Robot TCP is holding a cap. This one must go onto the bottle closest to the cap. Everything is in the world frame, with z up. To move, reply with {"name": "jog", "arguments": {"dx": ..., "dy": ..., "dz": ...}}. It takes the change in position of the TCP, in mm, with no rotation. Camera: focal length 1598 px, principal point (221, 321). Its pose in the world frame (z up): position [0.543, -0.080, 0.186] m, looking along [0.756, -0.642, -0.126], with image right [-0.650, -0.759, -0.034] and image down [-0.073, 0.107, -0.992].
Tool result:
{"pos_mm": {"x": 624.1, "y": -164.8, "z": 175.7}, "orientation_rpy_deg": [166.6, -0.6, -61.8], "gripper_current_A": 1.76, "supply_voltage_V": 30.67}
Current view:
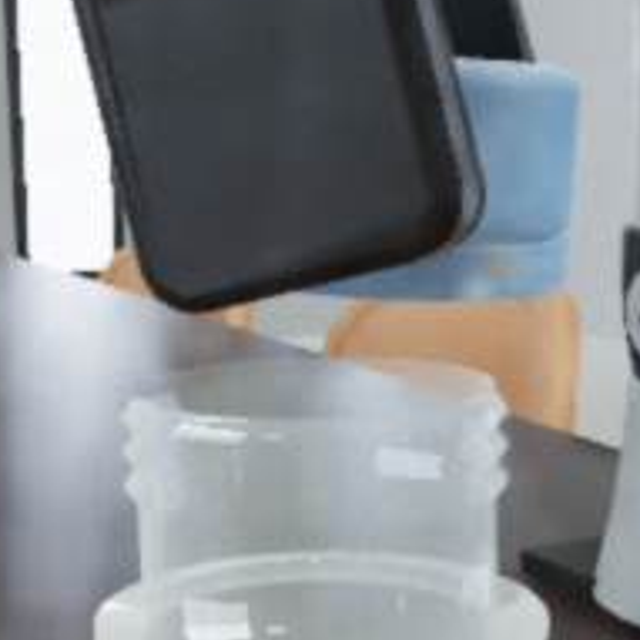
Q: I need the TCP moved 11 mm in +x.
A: {"name": "jog", "arguments": {"dx": 11.0, "dy": 0.0, "dz": 0.0}}
